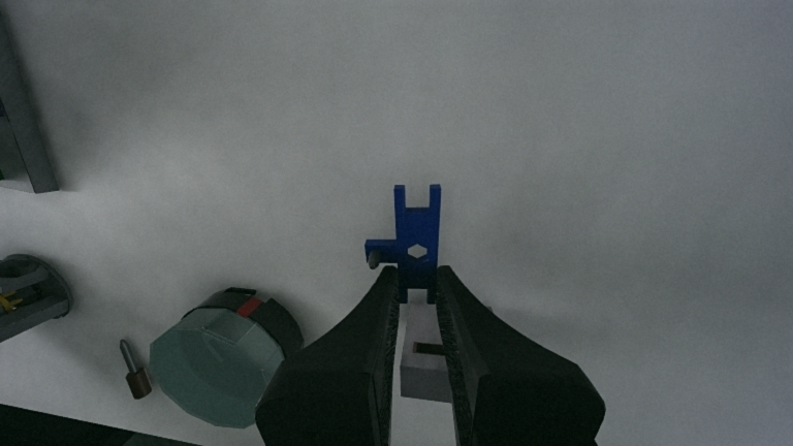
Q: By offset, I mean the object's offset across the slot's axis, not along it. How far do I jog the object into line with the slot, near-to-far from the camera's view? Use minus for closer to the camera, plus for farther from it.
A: -4.3 mm
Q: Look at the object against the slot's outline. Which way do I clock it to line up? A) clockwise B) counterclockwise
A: A
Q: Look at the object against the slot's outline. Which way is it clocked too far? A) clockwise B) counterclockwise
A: B
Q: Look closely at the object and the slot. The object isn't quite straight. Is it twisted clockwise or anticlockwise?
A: anticlockwise
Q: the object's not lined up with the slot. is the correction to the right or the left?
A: to the right
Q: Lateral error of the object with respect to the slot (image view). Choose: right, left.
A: Left
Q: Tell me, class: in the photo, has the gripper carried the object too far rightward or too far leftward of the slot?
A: It has carried it too far leftward.
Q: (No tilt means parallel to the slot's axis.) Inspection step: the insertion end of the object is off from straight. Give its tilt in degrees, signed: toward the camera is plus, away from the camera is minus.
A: -11°
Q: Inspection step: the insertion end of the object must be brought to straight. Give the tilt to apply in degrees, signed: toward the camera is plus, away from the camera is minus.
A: 11°
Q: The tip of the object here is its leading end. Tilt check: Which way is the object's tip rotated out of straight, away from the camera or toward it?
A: The tip is rotated 11° away from the camera.
